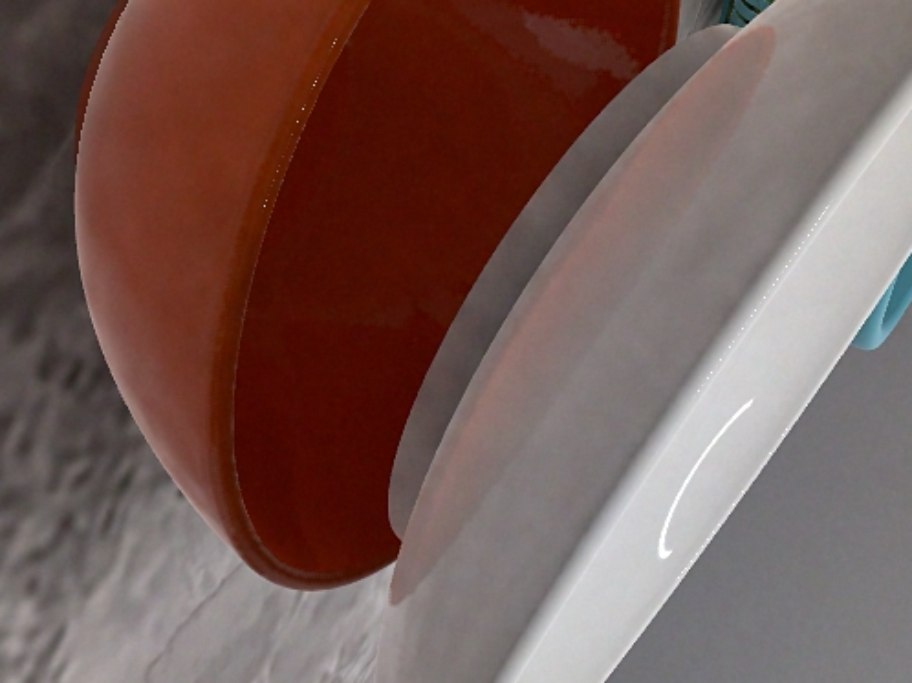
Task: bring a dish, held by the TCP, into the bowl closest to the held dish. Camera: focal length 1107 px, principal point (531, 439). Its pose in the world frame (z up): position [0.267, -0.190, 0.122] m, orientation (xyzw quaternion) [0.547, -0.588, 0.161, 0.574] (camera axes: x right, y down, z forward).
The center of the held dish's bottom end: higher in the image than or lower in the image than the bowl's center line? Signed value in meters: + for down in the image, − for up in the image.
+0.0030
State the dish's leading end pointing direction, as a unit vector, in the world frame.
[0.15, -0.02, -0.99]
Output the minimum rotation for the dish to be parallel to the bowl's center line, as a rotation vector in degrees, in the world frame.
[1, 9, 0]
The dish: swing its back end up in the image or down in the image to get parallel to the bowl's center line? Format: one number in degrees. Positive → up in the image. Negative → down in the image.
+8
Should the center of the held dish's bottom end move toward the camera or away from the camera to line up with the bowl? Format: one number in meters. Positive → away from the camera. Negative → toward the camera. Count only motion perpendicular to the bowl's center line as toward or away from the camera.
-0.0078
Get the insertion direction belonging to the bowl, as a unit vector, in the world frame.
[0.00, 0.00, -1.00]
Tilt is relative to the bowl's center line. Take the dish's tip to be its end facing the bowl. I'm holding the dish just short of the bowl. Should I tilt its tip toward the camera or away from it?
Away from the camera.
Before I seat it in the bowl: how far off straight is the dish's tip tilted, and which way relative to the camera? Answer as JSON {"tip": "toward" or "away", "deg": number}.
{"tip": "toward", "deg": 2}
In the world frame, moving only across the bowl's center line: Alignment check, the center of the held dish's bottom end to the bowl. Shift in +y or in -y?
+y
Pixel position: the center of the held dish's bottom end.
(581, 304)
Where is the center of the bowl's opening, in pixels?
(495, 241)
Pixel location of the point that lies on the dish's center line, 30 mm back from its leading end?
(751, 417)
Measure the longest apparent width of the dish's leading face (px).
618 px
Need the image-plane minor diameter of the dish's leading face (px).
163 px
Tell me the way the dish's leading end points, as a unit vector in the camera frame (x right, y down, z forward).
[-0.79, -0.57, 0.23]
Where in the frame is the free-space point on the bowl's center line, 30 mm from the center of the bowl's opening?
(680, 326)
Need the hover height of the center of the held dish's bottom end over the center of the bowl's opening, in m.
0.0133 m
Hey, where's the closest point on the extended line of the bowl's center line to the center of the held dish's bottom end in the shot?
(575, 277)
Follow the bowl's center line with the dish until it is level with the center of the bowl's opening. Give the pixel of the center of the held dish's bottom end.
(505, 268)
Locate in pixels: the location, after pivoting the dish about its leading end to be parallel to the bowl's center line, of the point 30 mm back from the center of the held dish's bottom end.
(766, 390)
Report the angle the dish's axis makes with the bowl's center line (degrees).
9°
